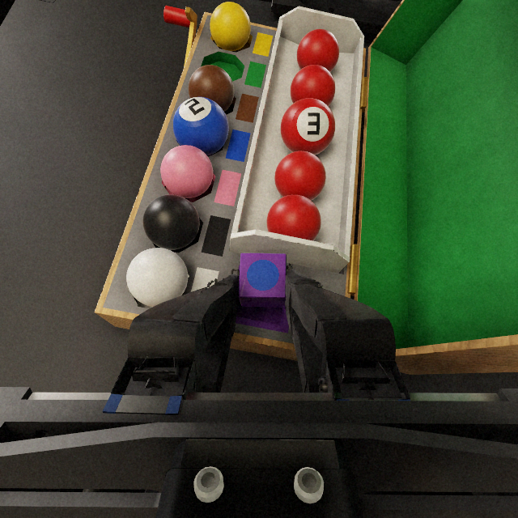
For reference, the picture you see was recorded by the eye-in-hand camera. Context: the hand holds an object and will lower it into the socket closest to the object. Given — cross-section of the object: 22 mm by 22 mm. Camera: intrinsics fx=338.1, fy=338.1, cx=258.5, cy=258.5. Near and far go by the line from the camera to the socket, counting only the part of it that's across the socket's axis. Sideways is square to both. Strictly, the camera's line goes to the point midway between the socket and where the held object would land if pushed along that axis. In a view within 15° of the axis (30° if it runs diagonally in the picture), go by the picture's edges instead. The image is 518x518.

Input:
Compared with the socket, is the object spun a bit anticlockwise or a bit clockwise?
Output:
anticlockwise
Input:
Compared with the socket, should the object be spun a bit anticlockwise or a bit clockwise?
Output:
clockwise
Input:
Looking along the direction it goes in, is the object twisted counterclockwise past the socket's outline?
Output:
Yes.
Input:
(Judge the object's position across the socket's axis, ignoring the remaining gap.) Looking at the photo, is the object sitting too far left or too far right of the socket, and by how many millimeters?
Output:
Too far left, 2.1 mm
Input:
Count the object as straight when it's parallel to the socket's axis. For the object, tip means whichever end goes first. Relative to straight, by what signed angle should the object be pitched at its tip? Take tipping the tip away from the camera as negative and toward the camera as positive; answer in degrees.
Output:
+6°
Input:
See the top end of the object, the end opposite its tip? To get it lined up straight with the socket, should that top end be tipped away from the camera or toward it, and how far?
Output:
Away from the camera, 6 degrees.
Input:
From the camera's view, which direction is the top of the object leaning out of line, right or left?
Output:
Left
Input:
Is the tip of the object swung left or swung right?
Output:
It's swung right.
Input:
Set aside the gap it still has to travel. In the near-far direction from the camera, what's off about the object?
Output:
It's too far from the camera.
